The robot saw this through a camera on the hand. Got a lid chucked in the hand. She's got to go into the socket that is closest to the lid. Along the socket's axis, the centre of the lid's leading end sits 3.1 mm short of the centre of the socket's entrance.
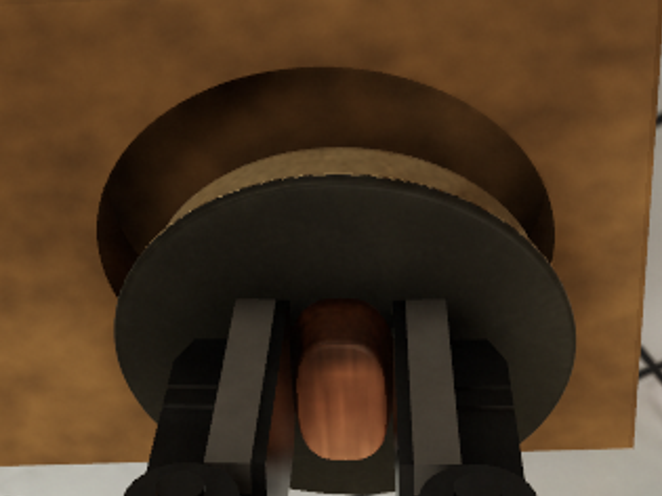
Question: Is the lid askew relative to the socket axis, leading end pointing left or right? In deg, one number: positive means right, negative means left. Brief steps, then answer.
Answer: Leading end at (345, 290)
20 mm back along its center line: (341, 405)
If it were straight, that would be at (344, 405)
The difference has a component of 3.0 px left
At about 7.96 px/mm, that's 3.0 / 7.96 = 0.4 mm
Its rear end leans asin(0.4 / 20) = 1° that way, so its leading end points right
Final answer: 1
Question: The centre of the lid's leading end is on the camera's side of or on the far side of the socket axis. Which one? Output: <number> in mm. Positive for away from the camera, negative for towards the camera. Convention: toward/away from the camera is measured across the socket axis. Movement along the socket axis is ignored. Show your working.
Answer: Leading end at (345, 290), socket at (324, 246)
Gap along the axis ≈ 3.1 mm
Pushed straight in, it lands at (345, 273)
Its miss has a component of 27.2 px away from the camera
Scale that way ≈ 5.26 px/mm
Offset = 27.2 / 5.26 = 5.2 mm
Final answer: 5.2
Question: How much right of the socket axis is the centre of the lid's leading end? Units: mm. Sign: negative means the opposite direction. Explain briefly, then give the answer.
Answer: Leading end at (345, 290), socket at (324, 246)
Gap along the axis ≈ 3.1 mm
Pushed straight in, it lands at (345, 273)
Its miss has a component of 21.1 px right
Scale that way ≈ 7.37 px/mm
Offset = 21.1 / 7.37 = 2.9 mm
Final answer: 2.9
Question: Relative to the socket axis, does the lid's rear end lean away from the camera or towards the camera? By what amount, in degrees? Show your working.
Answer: Leading end at (345, 290)
20 mm back along its center line: (341, 405)
If it were straight, that would be at (344, 405)
The difference has a component of 0.6 px away from the camera
At about 5.25 px/mm, that's 0.6 / 5.25 = 0.1 mm
Its rear end leans asin(0.1 / 20) = 0° that way
Final answer: 0 degrees
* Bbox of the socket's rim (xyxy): [98, 66, 554, 397]
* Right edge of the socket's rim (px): (553, 249)
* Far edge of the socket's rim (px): (323, 397)
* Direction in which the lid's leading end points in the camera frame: [0.05, -0.62, 0.78]
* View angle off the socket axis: 44 degrees
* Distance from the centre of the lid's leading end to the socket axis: 5.9 mm
